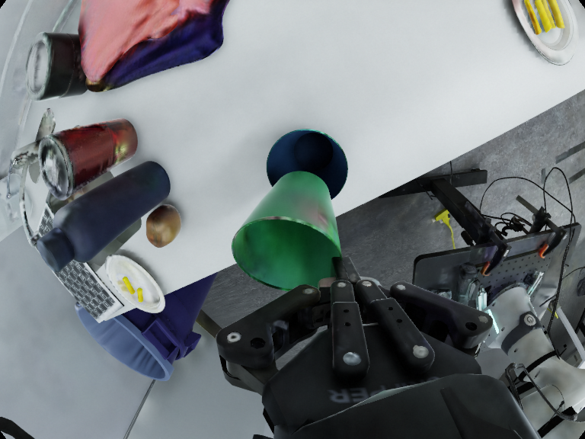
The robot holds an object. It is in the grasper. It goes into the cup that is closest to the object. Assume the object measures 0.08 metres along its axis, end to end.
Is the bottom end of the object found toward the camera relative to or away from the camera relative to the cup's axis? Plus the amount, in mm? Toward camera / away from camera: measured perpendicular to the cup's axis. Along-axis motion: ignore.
Away, 20.1 mm
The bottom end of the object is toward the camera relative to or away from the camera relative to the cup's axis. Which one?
Away
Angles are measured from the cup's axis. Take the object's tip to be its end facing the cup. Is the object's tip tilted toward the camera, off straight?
Yes.
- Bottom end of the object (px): (301, 195)
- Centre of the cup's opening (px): (306, 169)
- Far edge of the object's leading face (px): (295, 215)
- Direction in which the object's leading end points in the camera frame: [0.16, -0.65, 0.74]
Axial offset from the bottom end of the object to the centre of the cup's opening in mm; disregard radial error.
Hard to tell at this size: about 0 to 20 mm. A closer look would settle it.
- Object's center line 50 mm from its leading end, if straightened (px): (294, 220)
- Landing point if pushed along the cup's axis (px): (303, 189)
